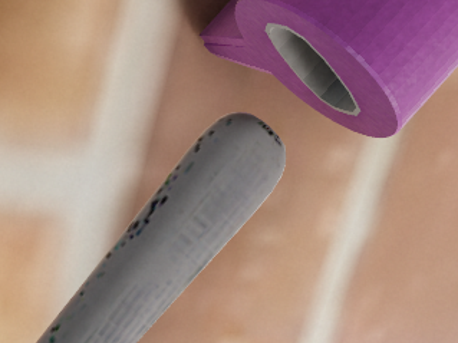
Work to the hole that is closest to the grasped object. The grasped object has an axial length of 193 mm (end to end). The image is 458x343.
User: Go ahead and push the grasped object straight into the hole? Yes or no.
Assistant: No. Swing the grasped object's tail end 2° closer to the camera, pivoting on its leading end. Then guide it straight in.
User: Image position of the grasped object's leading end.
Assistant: [266, 128]
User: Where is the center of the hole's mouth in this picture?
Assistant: [312, 70]
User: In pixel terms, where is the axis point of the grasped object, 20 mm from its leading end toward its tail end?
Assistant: [183, 226]
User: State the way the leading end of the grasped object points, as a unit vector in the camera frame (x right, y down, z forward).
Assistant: [0.64, -0.77, -0.03]
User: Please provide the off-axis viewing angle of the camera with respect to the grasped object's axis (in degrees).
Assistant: 78
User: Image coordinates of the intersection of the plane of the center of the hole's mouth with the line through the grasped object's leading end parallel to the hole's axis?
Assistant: [316, 73]
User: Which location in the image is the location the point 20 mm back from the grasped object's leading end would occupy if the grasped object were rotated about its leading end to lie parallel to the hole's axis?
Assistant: [180, 223]
